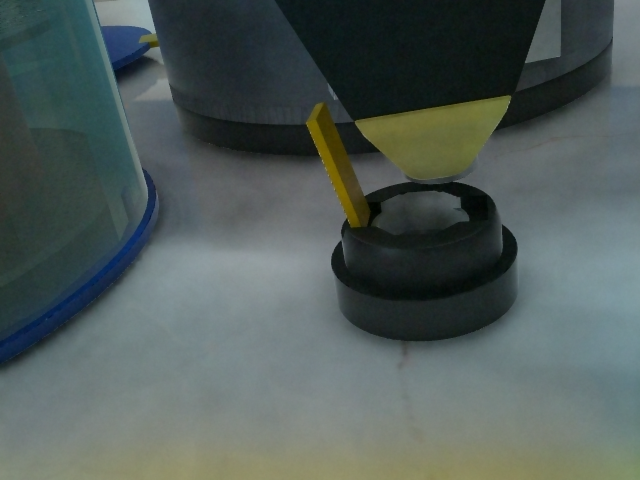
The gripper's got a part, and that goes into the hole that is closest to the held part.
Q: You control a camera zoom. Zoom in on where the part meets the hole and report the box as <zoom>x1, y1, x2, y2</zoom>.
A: <zoom>300, 100, 540, 340</zoom>
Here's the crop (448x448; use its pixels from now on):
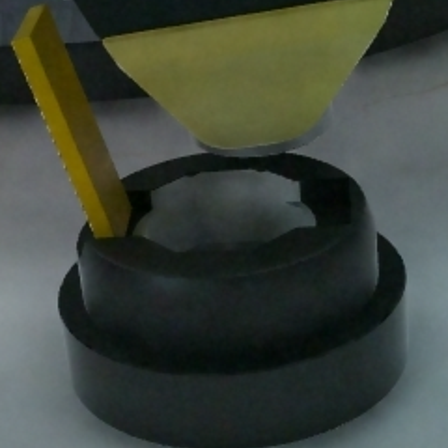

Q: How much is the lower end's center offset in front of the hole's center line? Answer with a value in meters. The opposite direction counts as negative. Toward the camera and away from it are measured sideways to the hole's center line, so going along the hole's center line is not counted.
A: -0.0158

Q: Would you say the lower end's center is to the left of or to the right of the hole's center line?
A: right

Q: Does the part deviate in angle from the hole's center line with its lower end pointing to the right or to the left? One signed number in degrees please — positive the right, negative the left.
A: +2
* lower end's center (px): [260, 126]
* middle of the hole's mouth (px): [233, 206]
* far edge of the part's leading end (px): [257, 99]
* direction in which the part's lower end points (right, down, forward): [0.18, 0.86, 0.47]
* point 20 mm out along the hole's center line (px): [222, 78]
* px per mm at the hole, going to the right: 6.9
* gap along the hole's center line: 0.0054 m
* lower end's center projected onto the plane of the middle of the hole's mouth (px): [263, 158]
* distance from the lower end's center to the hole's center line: 0.0166 m
